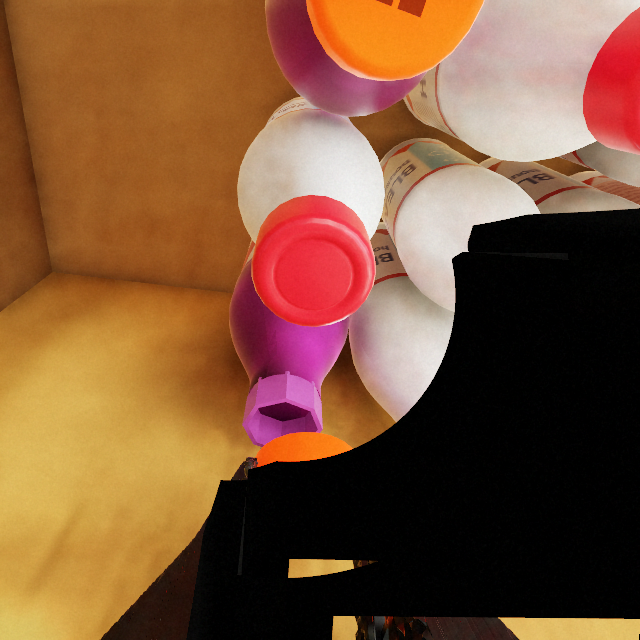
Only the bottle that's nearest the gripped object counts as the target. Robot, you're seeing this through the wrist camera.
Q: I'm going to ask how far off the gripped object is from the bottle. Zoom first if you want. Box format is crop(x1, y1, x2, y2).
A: crop(180, 340, 420, 580)
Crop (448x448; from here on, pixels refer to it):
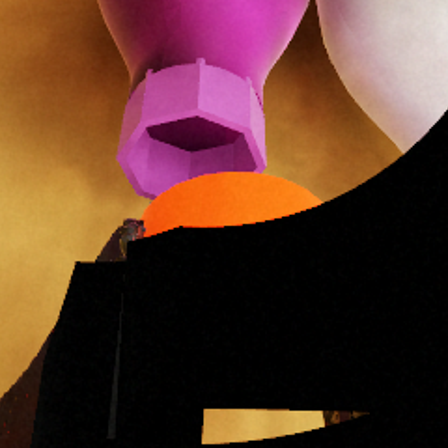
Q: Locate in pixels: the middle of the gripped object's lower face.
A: x=236, y=237
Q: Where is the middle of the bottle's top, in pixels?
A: x=191, y=162
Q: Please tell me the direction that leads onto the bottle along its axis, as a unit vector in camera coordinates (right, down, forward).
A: [-0.03, -0.55, 0.84]
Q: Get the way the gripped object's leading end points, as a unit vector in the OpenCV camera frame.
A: [-0.02, -0.56, 0.83]
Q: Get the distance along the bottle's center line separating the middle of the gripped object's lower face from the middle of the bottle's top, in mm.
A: 13
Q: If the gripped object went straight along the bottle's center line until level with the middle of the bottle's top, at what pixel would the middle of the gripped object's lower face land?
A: x=236, y=169
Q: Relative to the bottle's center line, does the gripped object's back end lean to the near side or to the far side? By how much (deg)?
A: 1° to the far side
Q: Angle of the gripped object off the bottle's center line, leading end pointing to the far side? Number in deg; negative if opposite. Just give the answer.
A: -1
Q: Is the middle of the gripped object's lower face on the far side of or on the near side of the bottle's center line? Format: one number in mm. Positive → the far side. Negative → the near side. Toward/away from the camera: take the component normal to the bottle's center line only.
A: +1
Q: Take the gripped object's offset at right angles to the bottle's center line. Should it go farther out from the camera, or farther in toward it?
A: Farther in toward the camera, 1 mm.
